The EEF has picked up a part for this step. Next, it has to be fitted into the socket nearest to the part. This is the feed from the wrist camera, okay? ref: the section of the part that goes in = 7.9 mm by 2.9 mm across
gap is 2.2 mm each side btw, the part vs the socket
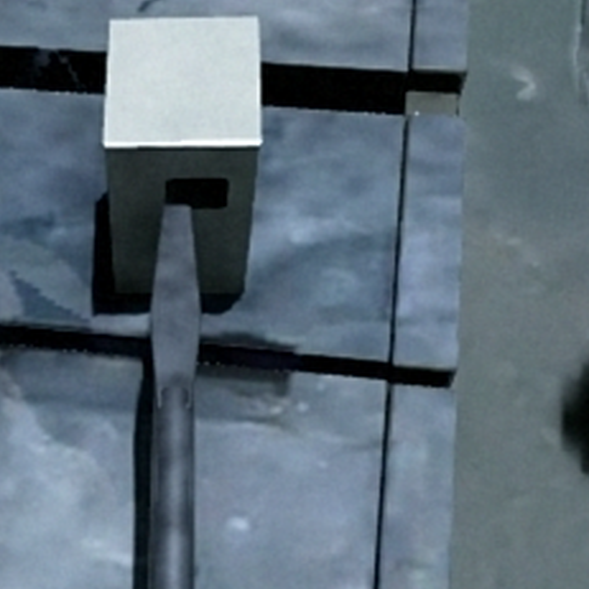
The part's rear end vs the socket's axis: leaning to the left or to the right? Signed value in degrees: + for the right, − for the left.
0

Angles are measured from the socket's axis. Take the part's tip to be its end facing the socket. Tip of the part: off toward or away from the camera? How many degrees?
Away, 7°

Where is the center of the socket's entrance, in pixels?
(196, 193)

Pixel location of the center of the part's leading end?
(176, 206)

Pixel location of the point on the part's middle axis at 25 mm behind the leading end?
(175, 300)

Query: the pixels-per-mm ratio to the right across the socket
5.3

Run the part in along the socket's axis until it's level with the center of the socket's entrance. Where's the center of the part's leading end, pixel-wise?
(176, 193)
